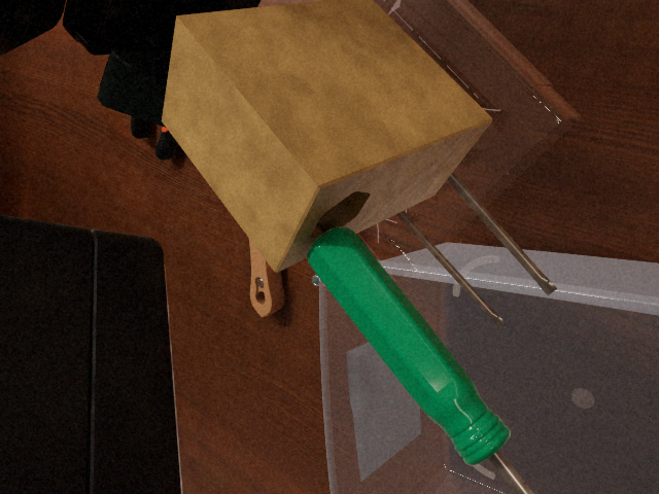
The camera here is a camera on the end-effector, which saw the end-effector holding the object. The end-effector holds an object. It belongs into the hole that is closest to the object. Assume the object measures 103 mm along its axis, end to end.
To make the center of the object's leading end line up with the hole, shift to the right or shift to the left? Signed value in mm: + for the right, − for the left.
5.7

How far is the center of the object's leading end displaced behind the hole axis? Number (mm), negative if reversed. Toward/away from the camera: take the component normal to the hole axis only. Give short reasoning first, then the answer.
Leading end at x=323, y=237, hole at x=340, y=215
Gap along the axis ≈ 1.4 mm
Pushed straight in, it lands at x=319, y=232
Its miss has a component of 0.2 px away from the viewer
Scale that way ≈ 1.47 px/mm
Offset = 0.2 / 1.47 = 0.1 mm
So: 0.1

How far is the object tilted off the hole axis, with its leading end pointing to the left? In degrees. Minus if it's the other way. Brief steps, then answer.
Leading end at x=323, y=237
50 mm back along its center line: x=482, y=439
If it were straight, that would be at x=484, y=437
The difference has a component of 2.7 px to the left
At about 5.37 px/mm, that's 2.7 / 5.37 = 0.5 mm
Its rear end leans asin(0.5 / 50) = 1° that way, so its leading end points to the right
So: -1
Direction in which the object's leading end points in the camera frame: [-0.59, -0.75, 0.28]
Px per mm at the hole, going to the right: 4.7
